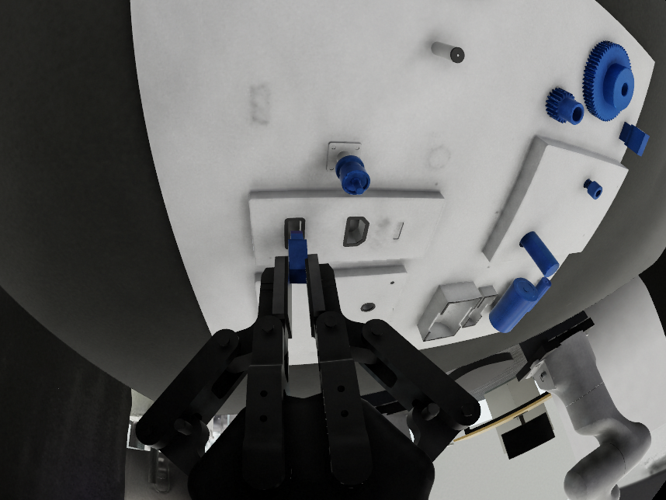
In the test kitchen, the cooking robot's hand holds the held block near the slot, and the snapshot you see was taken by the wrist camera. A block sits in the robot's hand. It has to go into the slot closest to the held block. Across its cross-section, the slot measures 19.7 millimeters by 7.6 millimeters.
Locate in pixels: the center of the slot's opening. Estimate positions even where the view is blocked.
(294, 234)
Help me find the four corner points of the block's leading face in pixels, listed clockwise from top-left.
(290, 230), (302, 230), (301, 256), (289, 256)
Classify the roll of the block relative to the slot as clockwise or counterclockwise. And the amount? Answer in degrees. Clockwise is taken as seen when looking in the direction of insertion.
1° clockwise
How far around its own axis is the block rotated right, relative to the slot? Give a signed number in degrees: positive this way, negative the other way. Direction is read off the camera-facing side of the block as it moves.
1
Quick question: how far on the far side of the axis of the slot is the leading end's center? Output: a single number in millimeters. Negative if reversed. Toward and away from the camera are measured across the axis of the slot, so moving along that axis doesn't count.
0
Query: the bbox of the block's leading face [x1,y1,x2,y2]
[289, 230, 302, 256]
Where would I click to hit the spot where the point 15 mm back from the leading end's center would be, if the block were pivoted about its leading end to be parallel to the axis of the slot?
(298, 263)
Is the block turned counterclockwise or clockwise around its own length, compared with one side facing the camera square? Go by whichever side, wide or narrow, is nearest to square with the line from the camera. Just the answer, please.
Clockwise
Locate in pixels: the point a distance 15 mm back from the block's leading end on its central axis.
(297, 261)
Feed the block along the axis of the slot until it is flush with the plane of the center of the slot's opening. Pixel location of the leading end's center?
(294, 234)
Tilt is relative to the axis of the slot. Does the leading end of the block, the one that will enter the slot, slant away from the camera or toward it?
away
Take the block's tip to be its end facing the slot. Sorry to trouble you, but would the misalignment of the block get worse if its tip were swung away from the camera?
Yes
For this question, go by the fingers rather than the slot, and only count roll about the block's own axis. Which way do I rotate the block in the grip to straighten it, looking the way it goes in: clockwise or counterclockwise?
counterclockwise
